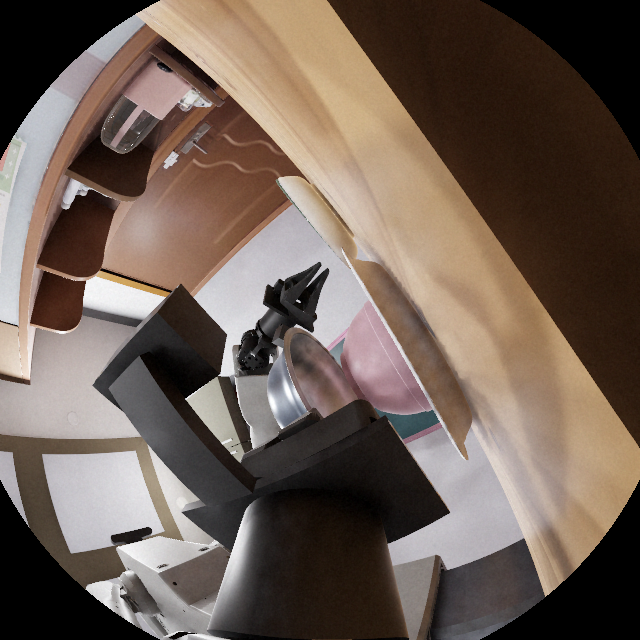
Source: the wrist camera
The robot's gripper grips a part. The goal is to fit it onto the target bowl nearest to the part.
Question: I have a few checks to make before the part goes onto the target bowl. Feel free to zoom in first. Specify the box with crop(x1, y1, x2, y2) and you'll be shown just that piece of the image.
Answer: crop(210, 300, 400, 490)
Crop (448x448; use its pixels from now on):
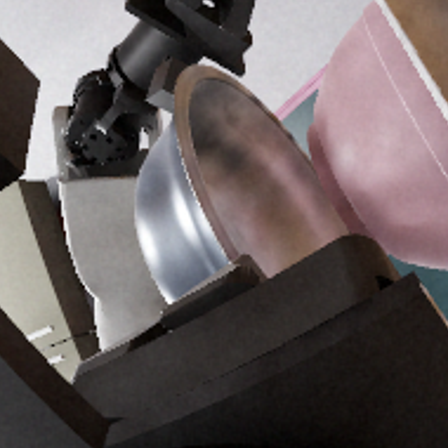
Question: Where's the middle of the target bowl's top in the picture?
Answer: [351, 188]
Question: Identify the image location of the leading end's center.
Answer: [295, 210]
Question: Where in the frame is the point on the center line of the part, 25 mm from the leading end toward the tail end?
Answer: [250, 237]
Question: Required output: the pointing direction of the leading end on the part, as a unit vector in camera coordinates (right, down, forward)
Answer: [0.80, -0.56, -0.21]
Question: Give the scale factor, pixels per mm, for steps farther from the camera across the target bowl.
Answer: 0.7
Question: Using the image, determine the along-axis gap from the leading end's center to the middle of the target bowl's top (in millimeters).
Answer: 25.0
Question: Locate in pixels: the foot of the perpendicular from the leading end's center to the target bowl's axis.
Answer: [303, 215]
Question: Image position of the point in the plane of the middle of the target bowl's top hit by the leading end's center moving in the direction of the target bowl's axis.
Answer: [343, 183]
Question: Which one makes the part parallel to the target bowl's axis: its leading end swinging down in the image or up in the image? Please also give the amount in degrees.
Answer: 2 degrees down
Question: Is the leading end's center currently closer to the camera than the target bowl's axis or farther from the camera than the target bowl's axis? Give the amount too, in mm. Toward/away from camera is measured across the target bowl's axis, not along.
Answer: Can't tell exactly from this view: probably between 10.0 mm closer and 5.0 mm farther. I'd look again from closer, or from another side.
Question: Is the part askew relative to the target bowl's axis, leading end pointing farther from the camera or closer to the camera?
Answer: Farther
